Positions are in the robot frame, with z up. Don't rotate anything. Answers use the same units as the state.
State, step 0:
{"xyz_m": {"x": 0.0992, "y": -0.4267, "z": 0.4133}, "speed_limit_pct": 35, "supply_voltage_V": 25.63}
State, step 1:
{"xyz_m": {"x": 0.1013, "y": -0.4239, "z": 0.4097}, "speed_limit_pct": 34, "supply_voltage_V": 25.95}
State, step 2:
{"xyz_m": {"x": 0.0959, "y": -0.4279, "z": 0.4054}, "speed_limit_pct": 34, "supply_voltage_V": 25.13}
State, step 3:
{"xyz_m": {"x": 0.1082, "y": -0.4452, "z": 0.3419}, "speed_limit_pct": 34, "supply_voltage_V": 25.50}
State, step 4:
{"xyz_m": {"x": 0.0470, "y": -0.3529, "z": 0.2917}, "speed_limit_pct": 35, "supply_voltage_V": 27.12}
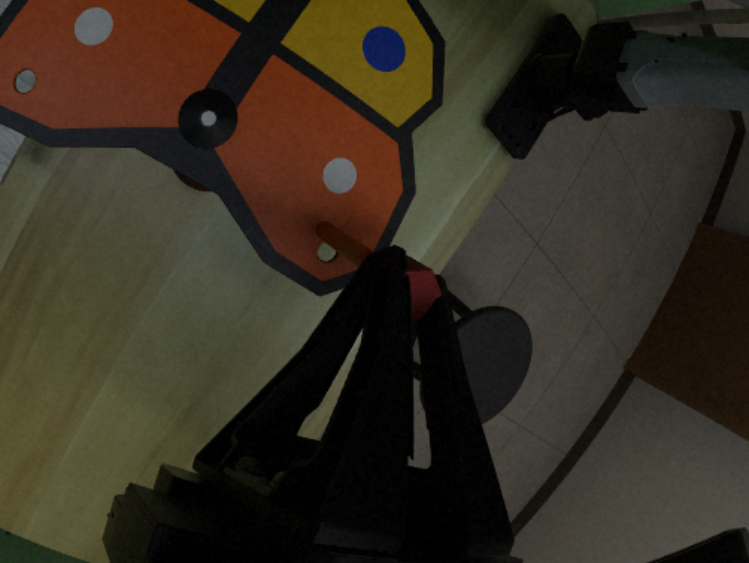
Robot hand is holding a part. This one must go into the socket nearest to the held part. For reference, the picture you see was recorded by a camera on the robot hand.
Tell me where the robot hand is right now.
{"x": 0.0470, "y": -0.3529, "z": 0.2917}
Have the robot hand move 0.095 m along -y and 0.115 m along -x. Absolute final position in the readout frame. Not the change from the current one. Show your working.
Now at {"x": 0.0470, "y": -0.3529, "z": 0.2917}
Move by {"x": -0.1150, "y": -0.0950, "z": 0.0000}
x: 0.0470 - 0.1150 = -0.0680
y: -0.3529 - 0.0950 = -0.4479
z: 0.2917 + 0.0000 = 0.2917
Answer: {"x": -0.0680, "y": -0.4479, "z": 0.2917}
